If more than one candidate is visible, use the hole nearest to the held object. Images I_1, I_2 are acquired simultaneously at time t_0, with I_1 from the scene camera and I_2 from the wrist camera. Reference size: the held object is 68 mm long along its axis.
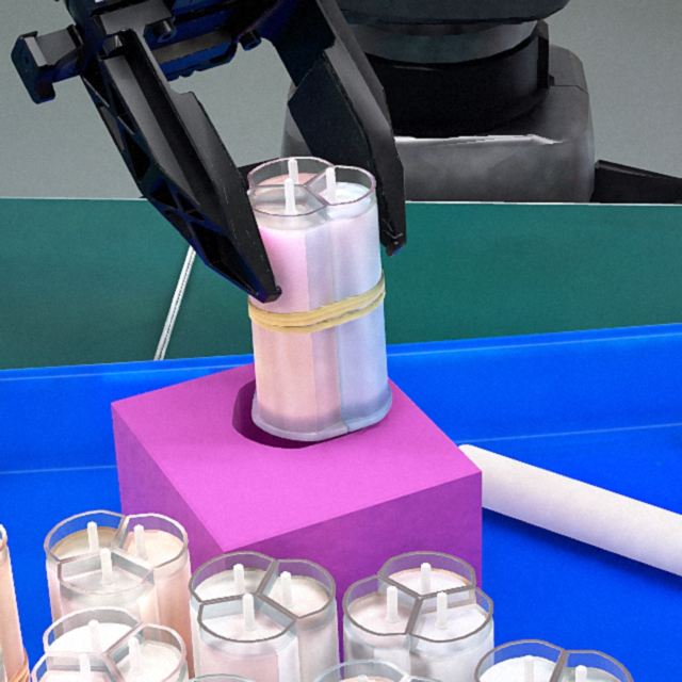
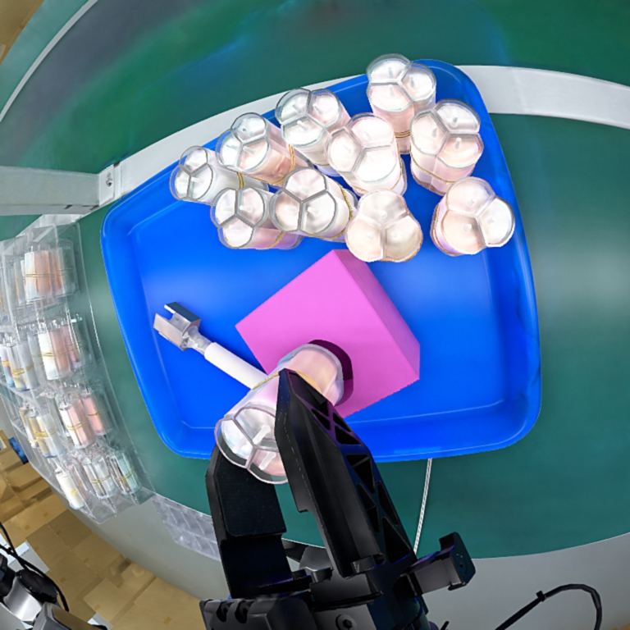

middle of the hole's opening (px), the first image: (300, 407)
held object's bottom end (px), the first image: (319, 402)
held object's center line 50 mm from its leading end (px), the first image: (308, 234)
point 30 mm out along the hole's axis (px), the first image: (296, 309)
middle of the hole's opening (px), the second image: (319, 375)
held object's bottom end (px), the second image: (310, 378)
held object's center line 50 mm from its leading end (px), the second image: (271, 427)
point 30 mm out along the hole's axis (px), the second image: (298, 400)
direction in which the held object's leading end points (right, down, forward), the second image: [0.30, -0.22, 0.93]
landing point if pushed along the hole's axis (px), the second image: (311, 377)
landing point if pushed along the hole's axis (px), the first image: (319, 404)

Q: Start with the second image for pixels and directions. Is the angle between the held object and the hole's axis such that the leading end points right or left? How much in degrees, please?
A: left, 1 deg

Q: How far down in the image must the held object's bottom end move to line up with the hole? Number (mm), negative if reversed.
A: -2

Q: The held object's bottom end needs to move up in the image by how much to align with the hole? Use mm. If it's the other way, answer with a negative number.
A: 2

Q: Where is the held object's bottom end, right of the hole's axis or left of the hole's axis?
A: left

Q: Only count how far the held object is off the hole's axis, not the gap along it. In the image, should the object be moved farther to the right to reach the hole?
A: Yes
